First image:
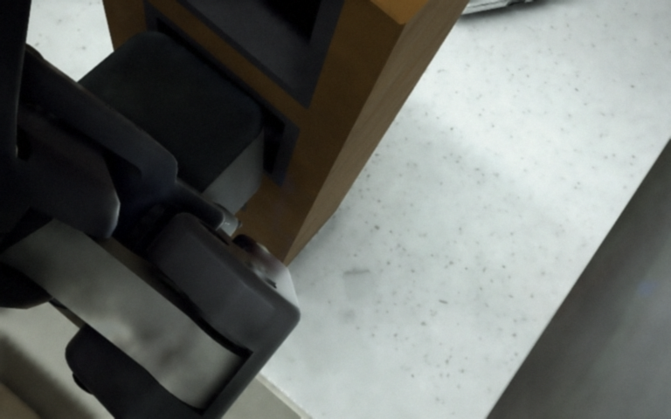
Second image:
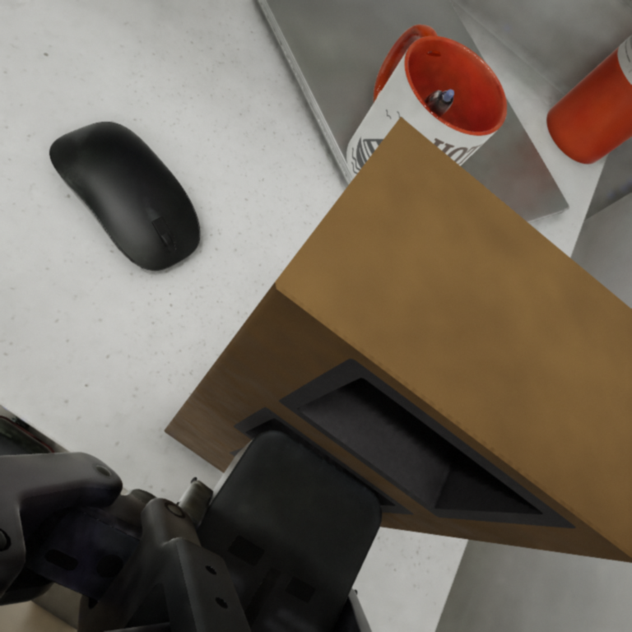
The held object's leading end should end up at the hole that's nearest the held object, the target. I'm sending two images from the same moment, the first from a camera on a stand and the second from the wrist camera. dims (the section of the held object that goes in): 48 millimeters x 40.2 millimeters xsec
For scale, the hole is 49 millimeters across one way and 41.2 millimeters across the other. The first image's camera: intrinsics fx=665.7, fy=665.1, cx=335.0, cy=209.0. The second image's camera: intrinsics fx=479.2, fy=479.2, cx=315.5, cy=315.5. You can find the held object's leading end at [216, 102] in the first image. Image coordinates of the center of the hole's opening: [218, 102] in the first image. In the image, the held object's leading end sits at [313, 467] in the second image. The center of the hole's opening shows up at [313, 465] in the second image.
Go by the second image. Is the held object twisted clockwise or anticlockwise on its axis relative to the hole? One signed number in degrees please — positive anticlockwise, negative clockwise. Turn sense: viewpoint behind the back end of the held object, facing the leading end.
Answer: +5
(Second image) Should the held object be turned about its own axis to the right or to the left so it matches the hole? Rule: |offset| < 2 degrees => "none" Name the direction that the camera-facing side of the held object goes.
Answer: right
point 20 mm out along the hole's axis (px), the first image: [174, 144]
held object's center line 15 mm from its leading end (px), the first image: [183, 134]
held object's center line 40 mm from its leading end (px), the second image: [248, 580]
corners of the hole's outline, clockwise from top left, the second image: [244, 431], [274, 417], [397, 506], [344, 503]
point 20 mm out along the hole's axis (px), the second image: [284, 518]
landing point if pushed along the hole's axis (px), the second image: [314, 465]
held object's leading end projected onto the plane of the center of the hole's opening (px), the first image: [218, 101]
